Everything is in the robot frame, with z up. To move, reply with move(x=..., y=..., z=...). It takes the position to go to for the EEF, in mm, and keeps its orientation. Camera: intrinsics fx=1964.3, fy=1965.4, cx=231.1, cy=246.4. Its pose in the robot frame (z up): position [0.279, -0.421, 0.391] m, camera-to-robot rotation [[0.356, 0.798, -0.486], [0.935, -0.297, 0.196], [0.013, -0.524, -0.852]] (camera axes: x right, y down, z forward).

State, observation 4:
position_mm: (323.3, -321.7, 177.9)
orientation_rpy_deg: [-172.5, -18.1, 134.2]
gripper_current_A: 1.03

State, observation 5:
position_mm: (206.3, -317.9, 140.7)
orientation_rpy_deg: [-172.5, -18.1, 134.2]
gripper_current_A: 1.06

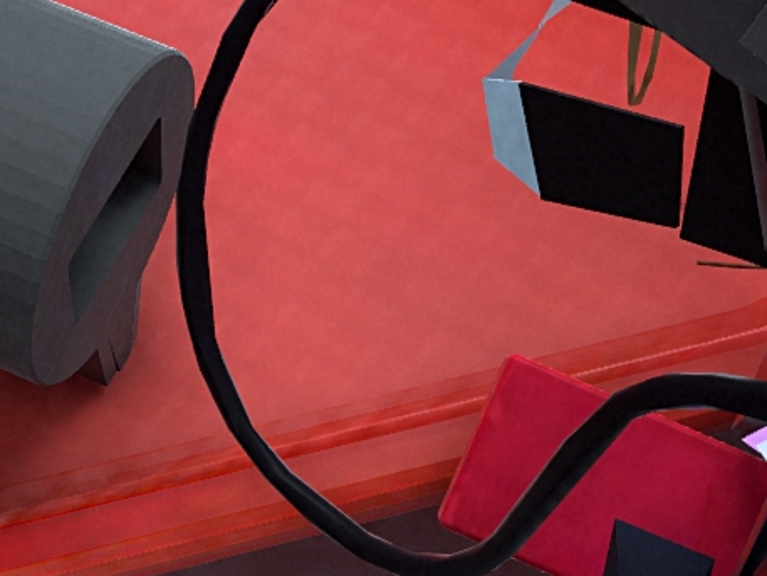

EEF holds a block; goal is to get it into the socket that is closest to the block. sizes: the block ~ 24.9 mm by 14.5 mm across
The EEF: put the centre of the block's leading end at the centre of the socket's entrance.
move(x=160.9, y=-352.7, z=147.1)
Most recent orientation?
[-172.5, -18.1, 134.2]
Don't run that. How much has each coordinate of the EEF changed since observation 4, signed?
(-117.0, 3.8, -37.2)
